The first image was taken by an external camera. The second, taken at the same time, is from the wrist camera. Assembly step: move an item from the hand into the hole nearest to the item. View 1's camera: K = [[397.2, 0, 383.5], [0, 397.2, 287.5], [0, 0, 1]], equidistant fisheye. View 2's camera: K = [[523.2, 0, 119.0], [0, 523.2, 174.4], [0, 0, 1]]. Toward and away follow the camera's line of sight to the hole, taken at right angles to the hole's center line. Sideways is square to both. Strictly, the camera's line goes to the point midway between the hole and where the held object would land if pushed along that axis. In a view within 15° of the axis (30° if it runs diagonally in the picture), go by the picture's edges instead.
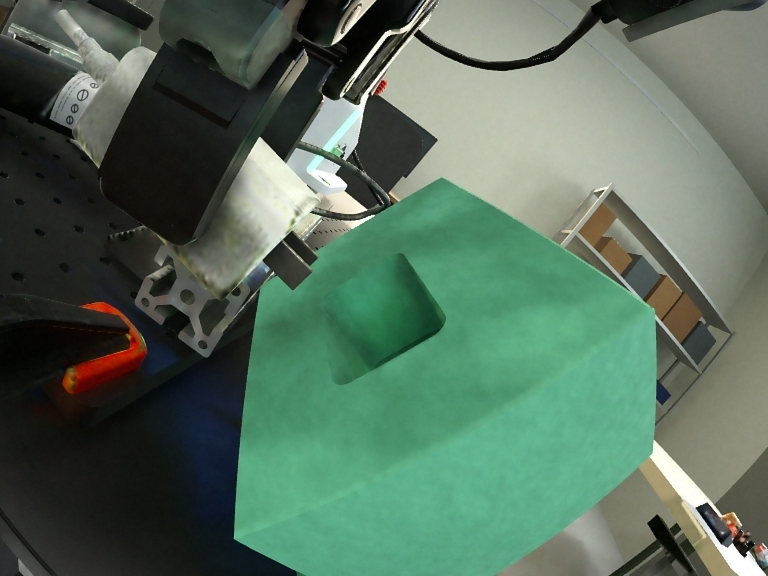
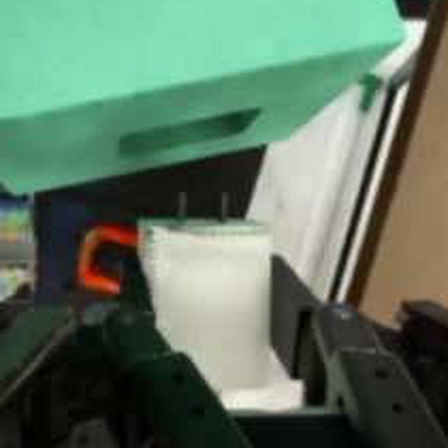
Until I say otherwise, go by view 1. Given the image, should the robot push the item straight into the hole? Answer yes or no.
No. Tilt the item's tail end 10 degrees right and 14 degrees towards the camera, pivoting on its leading end. Shift the item 8 mm right. Then push it straight in.
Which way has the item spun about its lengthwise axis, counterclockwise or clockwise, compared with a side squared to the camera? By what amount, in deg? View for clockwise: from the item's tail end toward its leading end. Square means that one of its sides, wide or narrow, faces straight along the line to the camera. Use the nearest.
16 degrees clockwise
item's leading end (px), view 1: [306, 272]
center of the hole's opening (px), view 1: [372, 308]
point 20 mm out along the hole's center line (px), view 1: [328, 242]
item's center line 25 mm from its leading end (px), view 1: [227, 191]
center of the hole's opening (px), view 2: [186, 134]
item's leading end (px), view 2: [202, 193]
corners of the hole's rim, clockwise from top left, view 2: [118, 135], [266, 105], [242, 133], [117, 159]
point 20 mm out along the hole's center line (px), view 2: [202, 198]
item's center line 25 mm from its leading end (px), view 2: [201, 274]
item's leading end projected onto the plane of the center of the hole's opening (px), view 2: [188, 140]
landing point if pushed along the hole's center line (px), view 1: [347, 327]
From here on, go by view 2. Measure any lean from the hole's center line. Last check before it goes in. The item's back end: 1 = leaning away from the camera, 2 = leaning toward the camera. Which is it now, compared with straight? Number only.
1
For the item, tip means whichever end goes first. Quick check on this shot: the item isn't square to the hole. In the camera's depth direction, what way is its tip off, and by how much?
Toward the camera, 10°
